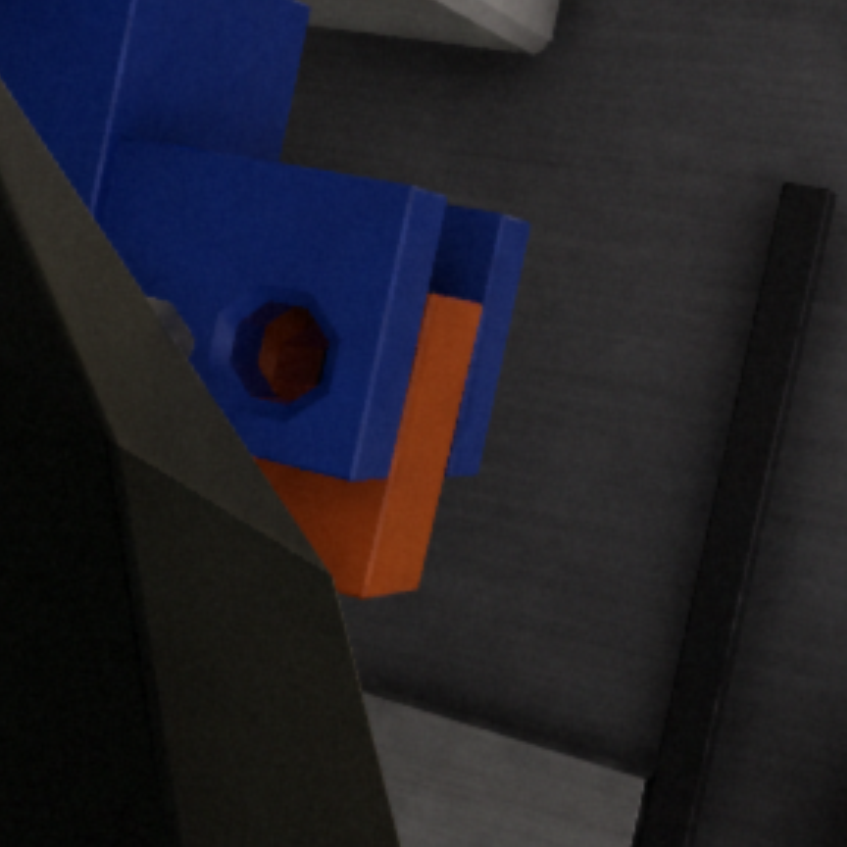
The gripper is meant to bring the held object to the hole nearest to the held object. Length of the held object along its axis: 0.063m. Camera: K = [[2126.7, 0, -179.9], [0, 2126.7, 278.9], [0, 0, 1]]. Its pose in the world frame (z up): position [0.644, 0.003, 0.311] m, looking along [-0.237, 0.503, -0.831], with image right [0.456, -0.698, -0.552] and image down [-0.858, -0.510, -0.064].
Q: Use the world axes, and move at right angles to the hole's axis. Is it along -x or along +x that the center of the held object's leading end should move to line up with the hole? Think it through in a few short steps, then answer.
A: Move toward the bottom of the picture ≈ 0.0 mm, along [-0.89, -0.45, 0.00]
Move to the far side ≈ -4.3 mm, along [-0.45, 0.89, 0.00]
x: 0.0 × -0.89 + -4.3 × -0.45 = 1.9 mm
So: +x
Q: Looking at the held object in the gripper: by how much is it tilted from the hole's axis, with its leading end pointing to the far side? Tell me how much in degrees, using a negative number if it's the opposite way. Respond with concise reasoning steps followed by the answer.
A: Leading end at [179, 343]
10 mm back along its center line: [112, 336]
If it were straight, that would be at [119, 337]
The difference has a component of 7.2 px to the far side
At about 13.17 px/mm, that's 7.2 / 13.17 = 0.5 mm
Its tail end leans asin(0.5 / 10) = 3° that way, so its leading end points to the near side
So: -3
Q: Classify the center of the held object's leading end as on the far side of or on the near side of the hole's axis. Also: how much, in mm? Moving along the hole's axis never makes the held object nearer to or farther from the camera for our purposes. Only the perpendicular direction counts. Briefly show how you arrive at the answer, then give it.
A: Leading end at [179, 343], hole at [273, 351]
Gap along the axis ≈ 7.4 mm
Pushed straight in, it lands at [219, 347]
Its miss has a component of 54.1 px to the far side
Scale that way ≈ 12.55 px/mm
Offset = 54.1 / 12.55 = 4.3 mm
So: far side, 4.3 mm
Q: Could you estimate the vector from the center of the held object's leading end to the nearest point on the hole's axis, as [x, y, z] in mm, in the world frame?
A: [1.9, -3.8, 0.0]
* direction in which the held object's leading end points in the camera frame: [0.60, 0.07, 0.80]
